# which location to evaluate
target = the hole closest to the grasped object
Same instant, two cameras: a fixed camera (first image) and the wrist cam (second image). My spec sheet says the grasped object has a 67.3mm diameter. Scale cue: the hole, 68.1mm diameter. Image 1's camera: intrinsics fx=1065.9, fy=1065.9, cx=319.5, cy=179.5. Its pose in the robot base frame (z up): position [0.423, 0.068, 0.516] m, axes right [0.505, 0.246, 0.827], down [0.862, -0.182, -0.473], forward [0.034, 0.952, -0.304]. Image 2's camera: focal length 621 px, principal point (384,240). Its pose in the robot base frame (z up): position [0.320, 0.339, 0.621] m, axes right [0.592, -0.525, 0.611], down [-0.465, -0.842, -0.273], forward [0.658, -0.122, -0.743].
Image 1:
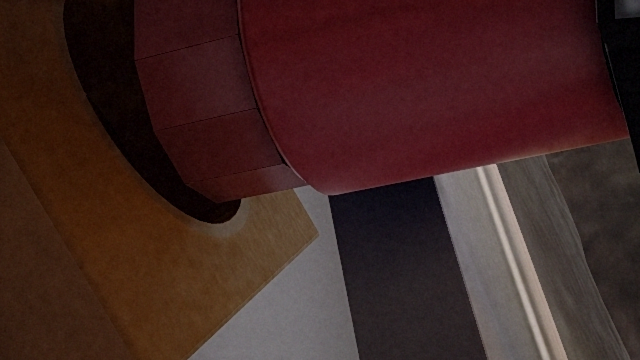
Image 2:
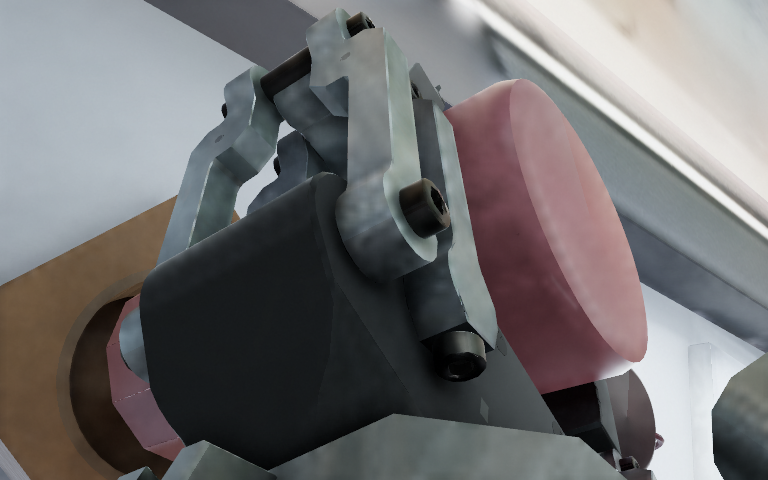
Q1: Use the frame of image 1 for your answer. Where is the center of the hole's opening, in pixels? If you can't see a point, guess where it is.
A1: (159,100)
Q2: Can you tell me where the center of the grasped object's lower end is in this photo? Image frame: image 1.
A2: (198,79)
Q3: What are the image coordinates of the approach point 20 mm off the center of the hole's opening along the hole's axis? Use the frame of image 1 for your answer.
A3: (225,58)
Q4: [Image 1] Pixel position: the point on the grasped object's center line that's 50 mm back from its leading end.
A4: (393,32)
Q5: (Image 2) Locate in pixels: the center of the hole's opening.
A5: (181,375)
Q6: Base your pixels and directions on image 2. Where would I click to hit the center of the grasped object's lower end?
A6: (194,368)
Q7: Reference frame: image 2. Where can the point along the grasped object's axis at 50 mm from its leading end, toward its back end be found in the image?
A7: (307,323)
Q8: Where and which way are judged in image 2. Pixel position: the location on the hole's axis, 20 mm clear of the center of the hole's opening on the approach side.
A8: (205,368)
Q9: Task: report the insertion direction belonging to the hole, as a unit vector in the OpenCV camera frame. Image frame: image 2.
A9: [-0.61, 0.27, 0.74]
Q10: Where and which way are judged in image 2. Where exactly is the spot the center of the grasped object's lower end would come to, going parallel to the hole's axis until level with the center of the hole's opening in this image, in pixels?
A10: (181,372)
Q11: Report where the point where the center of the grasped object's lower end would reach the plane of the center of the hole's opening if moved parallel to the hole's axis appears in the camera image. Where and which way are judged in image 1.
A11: (162,102)
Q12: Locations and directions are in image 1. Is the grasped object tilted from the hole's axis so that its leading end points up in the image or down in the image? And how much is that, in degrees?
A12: Up, 16.9°
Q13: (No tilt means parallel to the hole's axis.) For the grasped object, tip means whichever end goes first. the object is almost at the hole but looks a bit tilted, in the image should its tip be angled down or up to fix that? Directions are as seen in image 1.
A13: its tip should be angled down.
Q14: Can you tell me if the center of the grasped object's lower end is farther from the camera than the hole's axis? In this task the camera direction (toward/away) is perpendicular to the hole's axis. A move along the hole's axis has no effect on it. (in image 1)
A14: Yes
